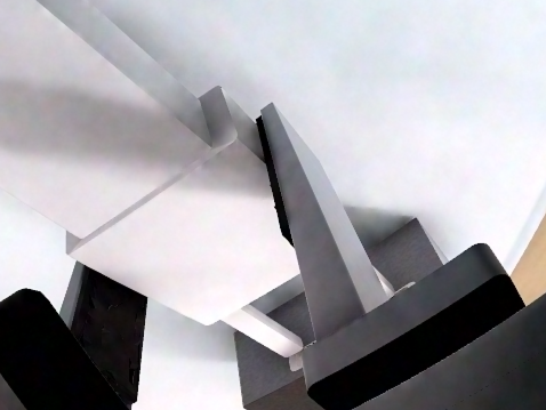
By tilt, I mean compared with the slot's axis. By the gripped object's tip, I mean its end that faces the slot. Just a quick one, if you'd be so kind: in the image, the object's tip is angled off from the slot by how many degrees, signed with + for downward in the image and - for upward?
-4°
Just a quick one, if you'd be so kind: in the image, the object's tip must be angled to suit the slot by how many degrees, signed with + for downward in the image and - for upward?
+4°
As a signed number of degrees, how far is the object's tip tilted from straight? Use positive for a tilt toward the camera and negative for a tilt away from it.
-10°
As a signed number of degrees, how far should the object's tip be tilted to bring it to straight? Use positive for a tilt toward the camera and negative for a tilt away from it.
+10°
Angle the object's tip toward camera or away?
toward
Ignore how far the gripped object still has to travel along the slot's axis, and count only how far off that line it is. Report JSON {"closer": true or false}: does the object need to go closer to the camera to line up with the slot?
{"closer": true}
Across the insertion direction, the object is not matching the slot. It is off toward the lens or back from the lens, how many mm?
Back from the lens, 6.5 mm.
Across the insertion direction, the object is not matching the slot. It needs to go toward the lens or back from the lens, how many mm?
Toward the lens, 6.5 mm.
